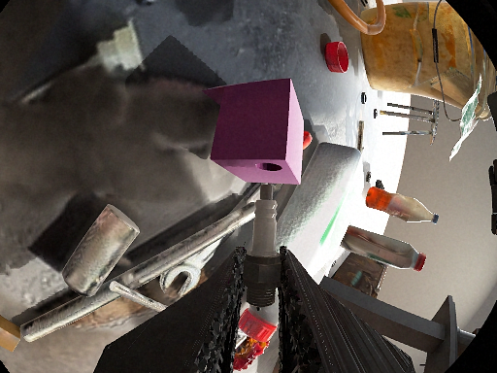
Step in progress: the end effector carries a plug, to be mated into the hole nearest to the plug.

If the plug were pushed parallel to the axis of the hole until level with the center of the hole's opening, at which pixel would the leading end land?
[268, 169]
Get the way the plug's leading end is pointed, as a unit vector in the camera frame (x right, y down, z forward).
[0.05, -0.99, 0.10]
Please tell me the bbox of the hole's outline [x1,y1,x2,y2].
[255, 162, 282, 170]
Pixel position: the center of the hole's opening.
[268, 167]
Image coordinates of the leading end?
[266, 185]
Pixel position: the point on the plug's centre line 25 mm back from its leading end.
[264, 239]
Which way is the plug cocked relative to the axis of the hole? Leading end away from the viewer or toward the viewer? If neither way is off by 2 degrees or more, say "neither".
toward
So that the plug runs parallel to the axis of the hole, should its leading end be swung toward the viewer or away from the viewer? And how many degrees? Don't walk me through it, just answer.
5 degrees away
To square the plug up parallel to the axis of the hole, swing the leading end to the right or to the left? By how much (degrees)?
4 degrees right
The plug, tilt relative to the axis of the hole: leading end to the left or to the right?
left
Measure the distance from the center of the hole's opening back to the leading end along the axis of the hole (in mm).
7
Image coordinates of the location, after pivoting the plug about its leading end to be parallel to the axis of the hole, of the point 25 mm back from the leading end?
[260, 239]
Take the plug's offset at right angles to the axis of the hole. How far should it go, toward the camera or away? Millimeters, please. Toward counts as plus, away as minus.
+5 mm
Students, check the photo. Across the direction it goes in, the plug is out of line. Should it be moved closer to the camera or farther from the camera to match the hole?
Closer
